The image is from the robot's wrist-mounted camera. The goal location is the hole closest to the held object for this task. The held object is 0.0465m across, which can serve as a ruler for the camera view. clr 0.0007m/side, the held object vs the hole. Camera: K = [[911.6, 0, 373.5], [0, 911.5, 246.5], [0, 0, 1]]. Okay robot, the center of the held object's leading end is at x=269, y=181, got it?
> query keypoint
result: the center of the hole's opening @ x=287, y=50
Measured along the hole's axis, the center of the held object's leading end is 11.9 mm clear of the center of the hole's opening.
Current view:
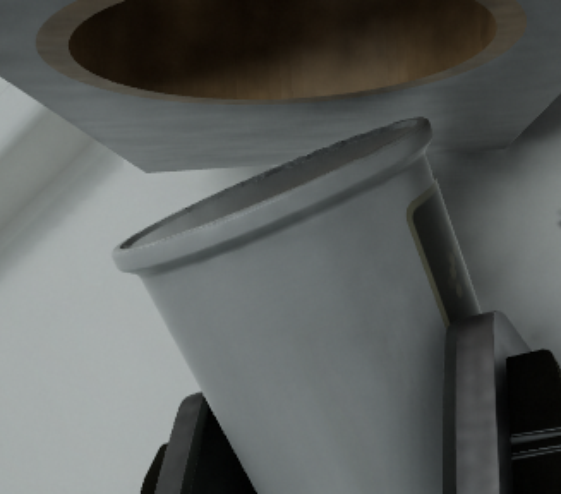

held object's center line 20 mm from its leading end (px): x=326, y=311
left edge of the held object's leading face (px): x=112, y=248
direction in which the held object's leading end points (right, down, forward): [-0.38, -0.91, -0.19]
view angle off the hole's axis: 74°
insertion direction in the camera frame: [-0.07, -1.00, 0.06]
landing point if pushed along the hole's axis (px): x=264, y=95
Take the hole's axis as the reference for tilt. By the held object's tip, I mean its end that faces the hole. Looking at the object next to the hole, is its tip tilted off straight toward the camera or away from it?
Its tip is tilted off toward the camera.
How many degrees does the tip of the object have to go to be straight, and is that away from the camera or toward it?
13°, away from the camera
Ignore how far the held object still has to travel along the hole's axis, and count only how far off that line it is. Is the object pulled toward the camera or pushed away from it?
pushed
